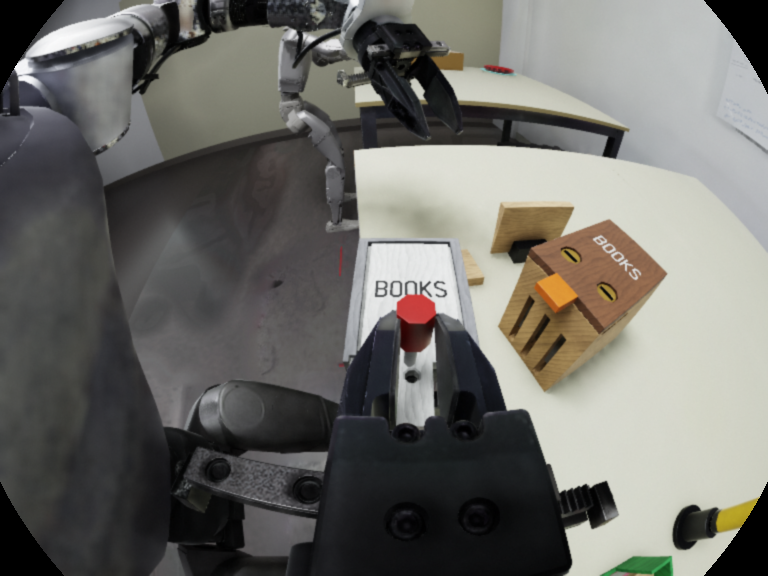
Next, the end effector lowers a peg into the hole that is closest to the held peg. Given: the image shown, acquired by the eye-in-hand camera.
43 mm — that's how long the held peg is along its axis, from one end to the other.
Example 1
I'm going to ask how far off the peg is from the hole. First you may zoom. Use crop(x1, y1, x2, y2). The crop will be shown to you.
crop(350, 300, 450, 400)
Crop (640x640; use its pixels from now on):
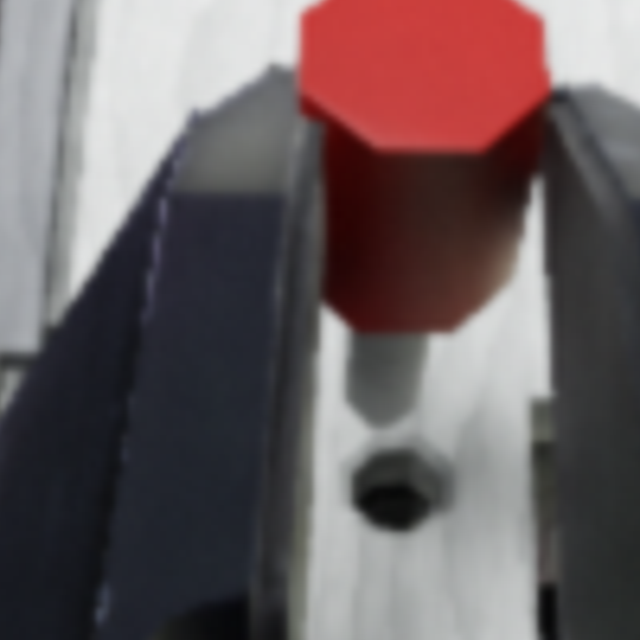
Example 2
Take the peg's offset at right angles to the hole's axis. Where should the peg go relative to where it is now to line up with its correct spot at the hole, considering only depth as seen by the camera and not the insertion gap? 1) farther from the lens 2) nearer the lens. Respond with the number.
2
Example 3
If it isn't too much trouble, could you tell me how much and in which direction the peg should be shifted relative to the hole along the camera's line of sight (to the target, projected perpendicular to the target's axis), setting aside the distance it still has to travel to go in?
2.5 mm toward the camera
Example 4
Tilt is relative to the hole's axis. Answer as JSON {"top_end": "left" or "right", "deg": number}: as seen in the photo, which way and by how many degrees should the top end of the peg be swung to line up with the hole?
{"top_end": "left", "deg": 2}
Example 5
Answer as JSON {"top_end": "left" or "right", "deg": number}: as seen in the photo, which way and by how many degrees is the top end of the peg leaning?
{"top_end": "right", "deg": 2}
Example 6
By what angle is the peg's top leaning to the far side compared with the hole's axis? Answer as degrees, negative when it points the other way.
4
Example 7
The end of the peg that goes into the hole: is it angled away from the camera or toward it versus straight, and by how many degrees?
Toward the camera, 4°
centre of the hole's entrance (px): (396,484)
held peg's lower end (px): (379,414)
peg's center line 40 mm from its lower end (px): (420,83)
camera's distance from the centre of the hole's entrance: 15.4 cm
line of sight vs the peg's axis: 30°
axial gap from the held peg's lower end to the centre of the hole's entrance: 7.4 mm
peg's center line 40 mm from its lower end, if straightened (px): (400,118)
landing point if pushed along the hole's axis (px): (376,455)
